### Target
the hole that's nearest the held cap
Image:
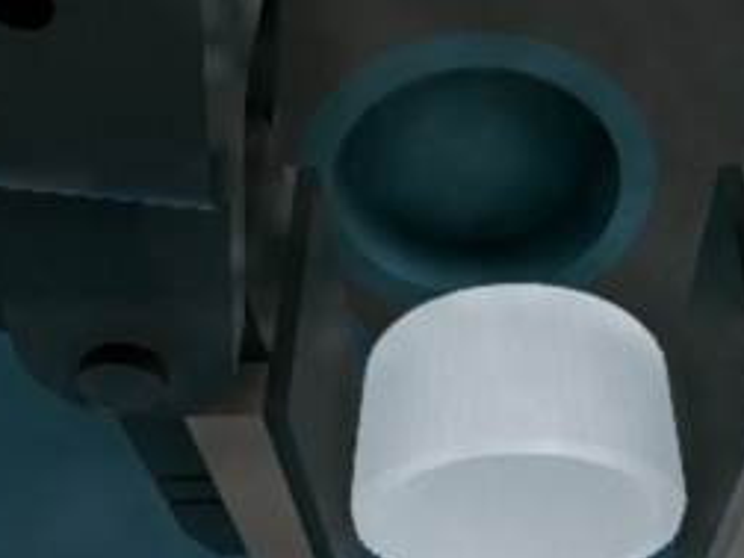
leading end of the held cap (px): (515,367)
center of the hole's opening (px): (477,190)
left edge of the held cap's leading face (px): (369,371)
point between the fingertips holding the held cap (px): (518,477)
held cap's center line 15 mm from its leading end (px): (518,498)
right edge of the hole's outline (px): (621,182)
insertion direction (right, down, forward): [-0.07, -0.69, 0.72]
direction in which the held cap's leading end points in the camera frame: [-0.02, -0.78, 0.62]
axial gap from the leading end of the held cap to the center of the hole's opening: 23.7 mm
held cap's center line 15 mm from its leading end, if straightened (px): (524,487)
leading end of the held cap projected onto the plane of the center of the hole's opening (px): (504,219)

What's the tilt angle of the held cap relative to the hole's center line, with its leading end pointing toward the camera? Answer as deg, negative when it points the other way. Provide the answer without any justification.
7.9

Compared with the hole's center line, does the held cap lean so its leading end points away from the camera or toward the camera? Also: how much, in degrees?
toward, 7.9 degrees

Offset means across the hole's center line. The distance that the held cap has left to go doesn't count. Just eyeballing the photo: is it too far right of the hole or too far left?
It's too far right.

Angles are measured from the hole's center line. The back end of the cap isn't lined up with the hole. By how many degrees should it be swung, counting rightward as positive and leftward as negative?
+2.6°

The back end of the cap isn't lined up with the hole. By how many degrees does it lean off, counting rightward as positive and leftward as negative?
-2.6°

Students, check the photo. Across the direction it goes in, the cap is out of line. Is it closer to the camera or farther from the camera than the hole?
Farther

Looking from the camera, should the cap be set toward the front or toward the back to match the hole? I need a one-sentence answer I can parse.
It should be set toward the front.
